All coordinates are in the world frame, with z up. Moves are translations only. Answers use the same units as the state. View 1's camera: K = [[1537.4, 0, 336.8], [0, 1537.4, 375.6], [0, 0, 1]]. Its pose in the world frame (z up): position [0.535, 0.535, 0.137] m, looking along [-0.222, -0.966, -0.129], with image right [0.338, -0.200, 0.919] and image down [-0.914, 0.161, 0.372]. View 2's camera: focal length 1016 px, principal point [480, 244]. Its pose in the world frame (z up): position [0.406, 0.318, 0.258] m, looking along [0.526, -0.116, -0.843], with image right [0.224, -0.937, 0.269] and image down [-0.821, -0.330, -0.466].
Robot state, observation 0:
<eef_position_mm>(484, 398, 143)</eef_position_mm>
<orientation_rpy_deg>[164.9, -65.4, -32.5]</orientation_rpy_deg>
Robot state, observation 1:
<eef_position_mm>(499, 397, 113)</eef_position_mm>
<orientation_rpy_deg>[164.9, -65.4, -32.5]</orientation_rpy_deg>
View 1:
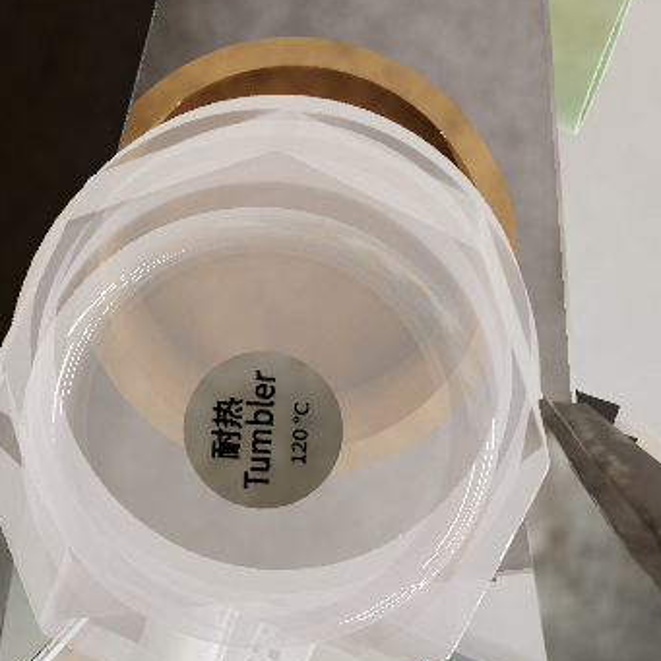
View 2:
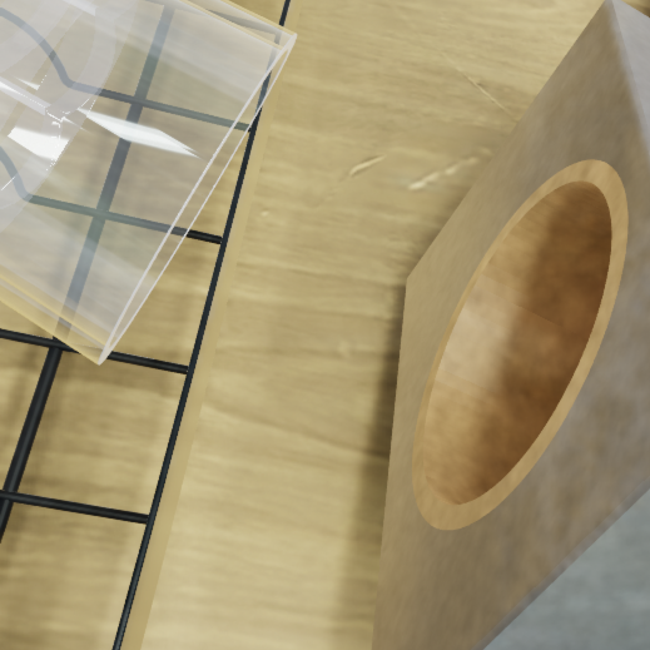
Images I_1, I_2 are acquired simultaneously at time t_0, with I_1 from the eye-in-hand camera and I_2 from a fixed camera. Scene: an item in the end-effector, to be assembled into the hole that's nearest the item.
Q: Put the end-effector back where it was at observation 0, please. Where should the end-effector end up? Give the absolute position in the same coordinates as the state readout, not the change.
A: (484, 398, 143)
